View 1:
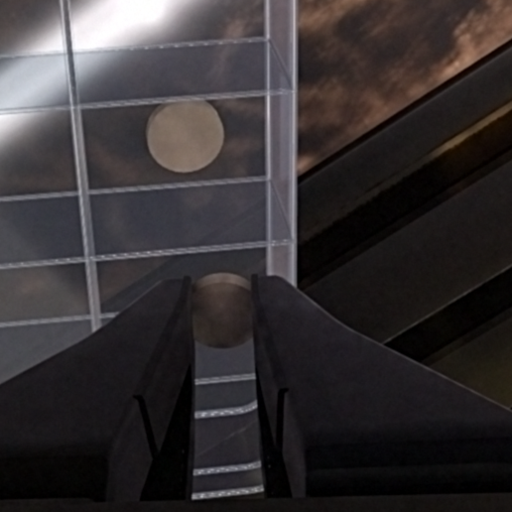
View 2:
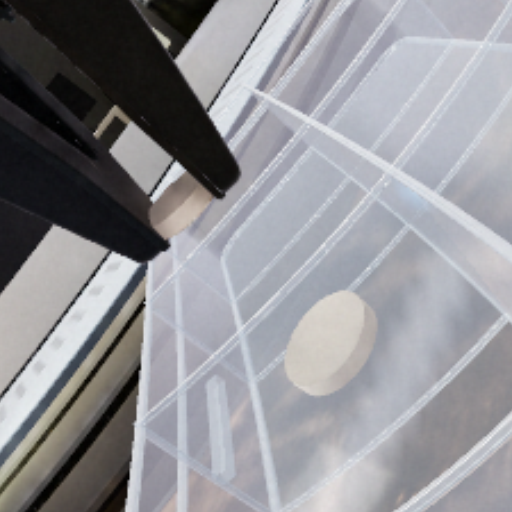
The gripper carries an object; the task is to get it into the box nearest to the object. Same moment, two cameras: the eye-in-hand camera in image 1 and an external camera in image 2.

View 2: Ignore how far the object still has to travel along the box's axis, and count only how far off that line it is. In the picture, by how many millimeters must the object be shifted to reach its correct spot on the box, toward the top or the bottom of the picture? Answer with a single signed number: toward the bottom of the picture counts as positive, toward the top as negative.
-4.8 mm
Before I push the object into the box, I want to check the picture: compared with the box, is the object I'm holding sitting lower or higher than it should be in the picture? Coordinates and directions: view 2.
lower
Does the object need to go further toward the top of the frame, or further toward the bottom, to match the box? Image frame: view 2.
Further toward the top
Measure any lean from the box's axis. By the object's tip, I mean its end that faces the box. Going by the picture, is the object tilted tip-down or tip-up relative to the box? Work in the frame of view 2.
tip-down
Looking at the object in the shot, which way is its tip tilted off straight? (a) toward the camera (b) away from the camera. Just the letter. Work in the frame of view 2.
b
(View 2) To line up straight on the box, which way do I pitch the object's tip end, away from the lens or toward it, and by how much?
Toward the lens, 2°
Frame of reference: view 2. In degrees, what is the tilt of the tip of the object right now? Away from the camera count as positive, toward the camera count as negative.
+2°
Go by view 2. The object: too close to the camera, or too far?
Too close
